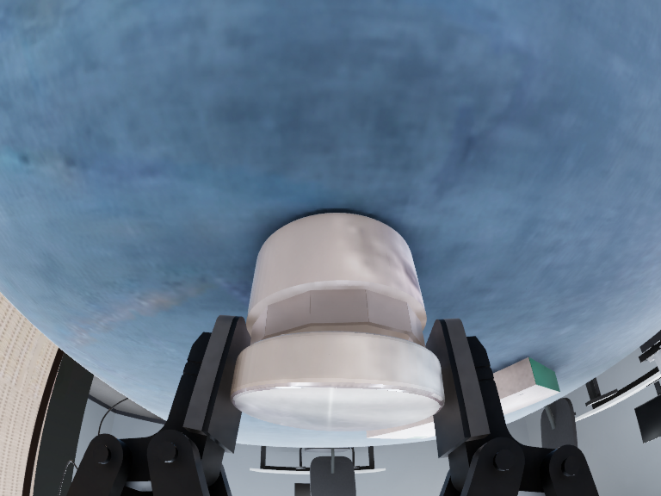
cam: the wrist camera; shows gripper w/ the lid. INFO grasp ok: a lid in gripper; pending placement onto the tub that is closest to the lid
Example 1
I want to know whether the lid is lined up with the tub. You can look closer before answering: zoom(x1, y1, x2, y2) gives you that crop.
zoom(180, 156, 520, 496)
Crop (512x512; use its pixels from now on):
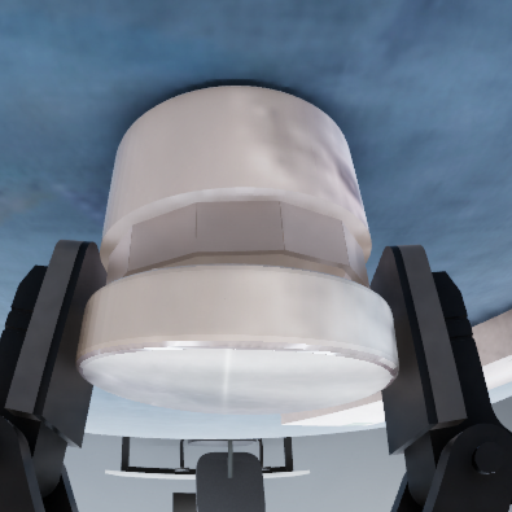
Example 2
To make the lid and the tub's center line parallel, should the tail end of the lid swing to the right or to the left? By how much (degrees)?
Right, 3°
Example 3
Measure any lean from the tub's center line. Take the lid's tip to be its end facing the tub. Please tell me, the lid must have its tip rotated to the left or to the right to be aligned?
To the left.
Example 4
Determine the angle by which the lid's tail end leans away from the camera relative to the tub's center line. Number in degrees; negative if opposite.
0
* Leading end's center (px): (238, 329)
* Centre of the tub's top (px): (237, 311)
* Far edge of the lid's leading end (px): (239, 367)
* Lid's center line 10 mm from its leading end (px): (236, 378)
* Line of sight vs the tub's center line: 69°
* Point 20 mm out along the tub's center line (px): (241, 410)
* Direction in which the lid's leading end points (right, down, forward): [0.03, -0.74, 0.68]
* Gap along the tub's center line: 4.1 mm
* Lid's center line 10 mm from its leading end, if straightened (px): (239, 378)
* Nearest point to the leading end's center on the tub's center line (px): (238, 330)
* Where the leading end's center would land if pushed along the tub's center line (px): (237, 310)
